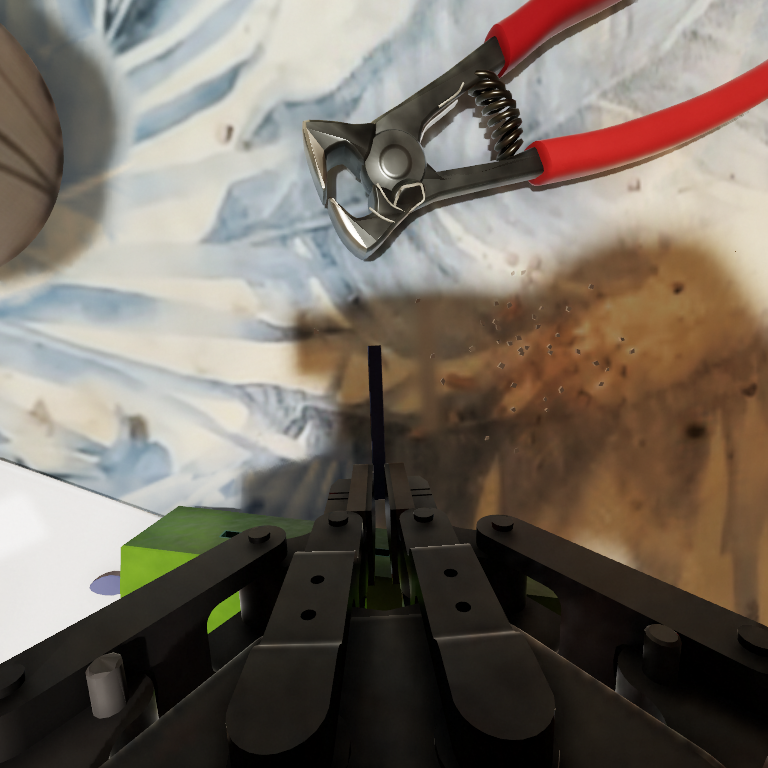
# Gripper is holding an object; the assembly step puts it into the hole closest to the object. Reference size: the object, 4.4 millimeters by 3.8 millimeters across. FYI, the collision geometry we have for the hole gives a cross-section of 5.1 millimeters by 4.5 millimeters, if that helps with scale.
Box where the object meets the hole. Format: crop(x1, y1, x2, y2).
crop(260, 370, 480, 590)
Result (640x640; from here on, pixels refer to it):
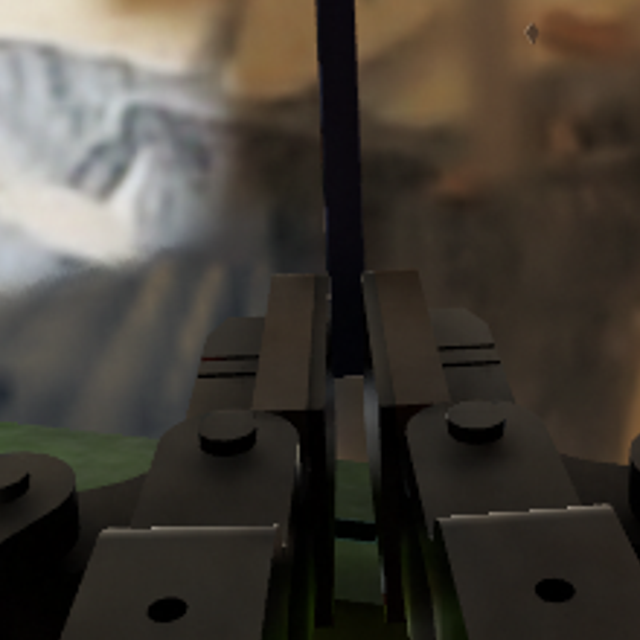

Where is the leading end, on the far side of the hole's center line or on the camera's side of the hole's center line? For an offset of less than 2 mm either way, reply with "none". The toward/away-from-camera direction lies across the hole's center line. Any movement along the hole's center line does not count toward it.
none

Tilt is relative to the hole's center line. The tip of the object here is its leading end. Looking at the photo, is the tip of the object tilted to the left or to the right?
To the right.

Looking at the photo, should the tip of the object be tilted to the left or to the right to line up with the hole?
To the left.

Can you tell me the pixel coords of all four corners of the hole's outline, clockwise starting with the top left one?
(335, 518), (377, 523), (374, 542), (331, 537)

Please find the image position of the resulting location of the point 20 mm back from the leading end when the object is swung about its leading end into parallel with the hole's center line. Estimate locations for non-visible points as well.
(362, 207)

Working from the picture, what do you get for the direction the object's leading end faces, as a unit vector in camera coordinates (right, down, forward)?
[0.04, 1.00, 0.07]

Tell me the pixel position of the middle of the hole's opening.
(354, 530)

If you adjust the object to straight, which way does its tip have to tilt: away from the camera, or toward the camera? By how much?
Away from the camera, 3 degrees

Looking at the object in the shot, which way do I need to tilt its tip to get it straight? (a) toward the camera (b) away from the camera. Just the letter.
b

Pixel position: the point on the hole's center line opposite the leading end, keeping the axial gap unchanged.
(367, 373)

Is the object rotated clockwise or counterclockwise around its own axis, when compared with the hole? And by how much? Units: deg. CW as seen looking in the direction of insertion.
Can't tell exactly from this view: probably between 17° clockwise and 20° counterclockwise. I'd look again from closer, or from another side.

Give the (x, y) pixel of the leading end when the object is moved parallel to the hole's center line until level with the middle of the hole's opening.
(337, 530)

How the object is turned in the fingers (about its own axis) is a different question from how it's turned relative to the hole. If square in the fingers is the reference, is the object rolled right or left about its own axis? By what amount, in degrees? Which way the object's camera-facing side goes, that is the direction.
Unclear from this view: somewhere between 6° left and 31° right. A closer look or another angle would help.

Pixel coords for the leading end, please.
(349, 373)

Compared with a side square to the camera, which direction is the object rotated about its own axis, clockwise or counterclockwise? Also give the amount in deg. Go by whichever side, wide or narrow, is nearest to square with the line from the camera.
Unclear from this view: probably between 4° clockwise and 32° counterclockwise. I'd look again from closer, or from another side.
